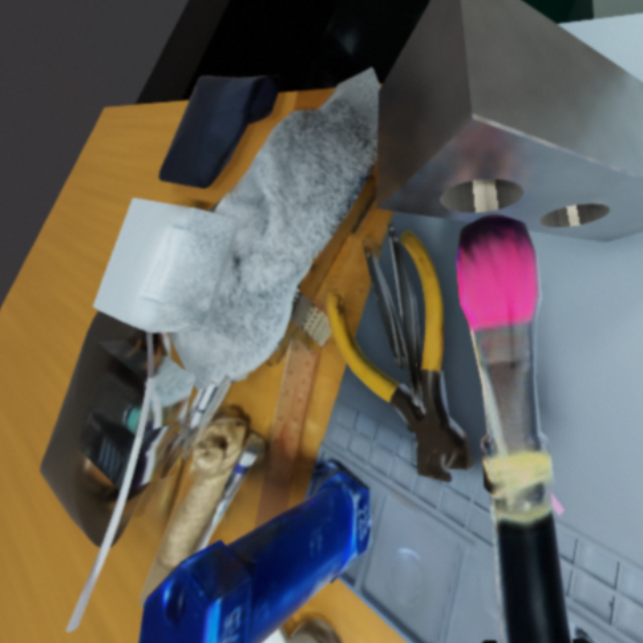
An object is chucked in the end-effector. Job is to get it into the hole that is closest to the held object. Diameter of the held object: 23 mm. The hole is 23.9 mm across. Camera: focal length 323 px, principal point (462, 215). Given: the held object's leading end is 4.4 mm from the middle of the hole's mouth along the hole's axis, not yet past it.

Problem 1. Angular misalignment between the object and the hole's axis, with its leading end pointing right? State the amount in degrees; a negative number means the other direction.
1
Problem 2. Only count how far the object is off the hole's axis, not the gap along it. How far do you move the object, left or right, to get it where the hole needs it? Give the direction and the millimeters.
2.3 mm left
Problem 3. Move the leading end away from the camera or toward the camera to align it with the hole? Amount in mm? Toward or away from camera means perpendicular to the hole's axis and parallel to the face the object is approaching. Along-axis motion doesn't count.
6.7 mm toward
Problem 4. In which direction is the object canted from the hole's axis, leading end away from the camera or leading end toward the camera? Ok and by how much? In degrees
2 degrees away
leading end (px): (492, 219)
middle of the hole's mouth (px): (481, 198)
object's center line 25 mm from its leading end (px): (500, 304)
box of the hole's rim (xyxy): [440, 179, 523, 212]
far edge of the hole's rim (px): (483, 212)
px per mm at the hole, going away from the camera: 1.3
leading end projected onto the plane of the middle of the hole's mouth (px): (490, 205)
